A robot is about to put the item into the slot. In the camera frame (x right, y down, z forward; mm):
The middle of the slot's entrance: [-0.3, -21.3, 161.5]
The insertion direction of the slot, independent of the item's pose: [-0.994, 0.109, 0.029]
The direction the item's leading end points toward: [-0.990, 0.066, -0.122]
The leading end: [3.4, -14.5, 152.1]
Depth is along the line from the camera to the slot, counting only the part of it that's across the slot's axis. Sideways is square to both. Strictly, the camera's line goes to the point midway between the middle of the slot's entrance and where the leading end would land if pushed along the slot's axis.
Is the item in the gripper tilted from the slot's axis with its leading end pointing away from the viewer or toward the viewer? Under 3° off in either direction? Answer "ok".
toward

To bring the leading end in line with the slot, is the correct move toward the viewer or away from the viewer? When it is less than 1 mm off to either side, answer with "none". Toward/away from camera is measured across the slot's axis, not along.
away

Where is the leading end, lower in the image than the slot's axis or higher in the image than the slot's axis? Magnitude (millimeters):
lower, 6.1 mm

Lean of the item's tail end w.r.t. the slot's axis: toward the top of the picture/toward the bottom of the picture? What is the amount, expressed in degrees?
down, 3.4°
